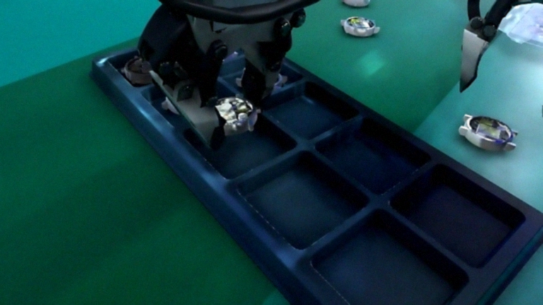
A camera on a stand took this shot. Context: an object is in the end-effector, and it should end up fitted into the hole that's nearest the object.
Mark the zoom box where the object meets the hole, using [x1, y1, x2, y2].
[100, 40, 320, 260]
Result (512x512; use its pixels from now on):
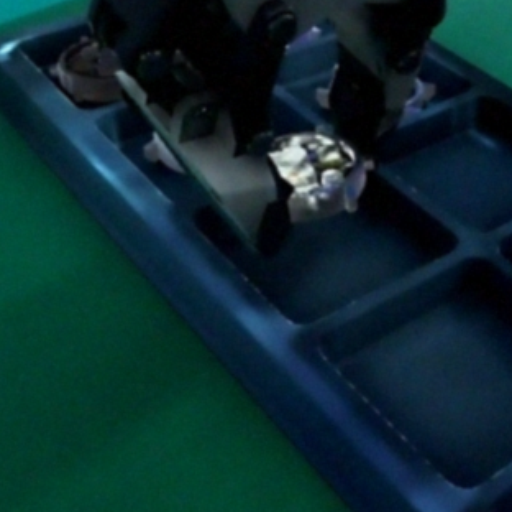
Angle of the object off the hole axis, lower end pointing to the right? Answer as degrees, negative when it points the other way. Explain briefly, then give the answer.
Lower end at x=306, y=189
10 mm back along its center line: x=302, y=162
If it were straight, that would be at x=306, y=162
The difference has a component of 3.5 px to the left
At about 3.31 px/mm, that's 3.5 / 3.31 = 1.1 mm
Its top leans asin(1.1 / 10) = 6° that way, so its lower end points to the right
Answer: 6
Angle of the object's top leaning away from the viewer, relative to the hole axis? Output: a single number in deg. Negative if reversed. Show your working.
Lower end at x=306, y=189
10 mm back along its center line: x=302, y=162
If it were straight, that would be at x=306, y=162
The difference has a component of 0.7 px away from the viewer
At about 1.91 px/mm, that's 0.7 / 1.91 = 0.4 mm
Its top leans asin(0.4 / 10) = 2° that way, so its lower end points toward the viewer
Answer: 2
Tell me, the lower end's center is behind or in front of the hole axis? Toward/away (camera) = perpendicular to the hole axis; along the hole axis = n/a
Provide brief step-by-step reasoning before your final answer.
Lower end at x=306, y=189, hole at x=324, y=229
Gap along the axis ≈ 8.6 mm
Pushed straight in, it lands at x=306, y=210
Its miss has a component of 18.5 px away from the viewer
Scale that way ≈ 2.0 px/mm
Offset = 18.5 / 2.0 = 9.2 mm
Answer: Behind
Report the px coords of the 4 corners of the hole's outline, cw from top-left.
x=183, y=215, x=345, y=149, x=466, y=243, x=297, y=330
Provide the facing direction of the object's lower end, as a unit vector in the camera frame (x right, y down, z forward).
[0.05, 0.77, 0.64]
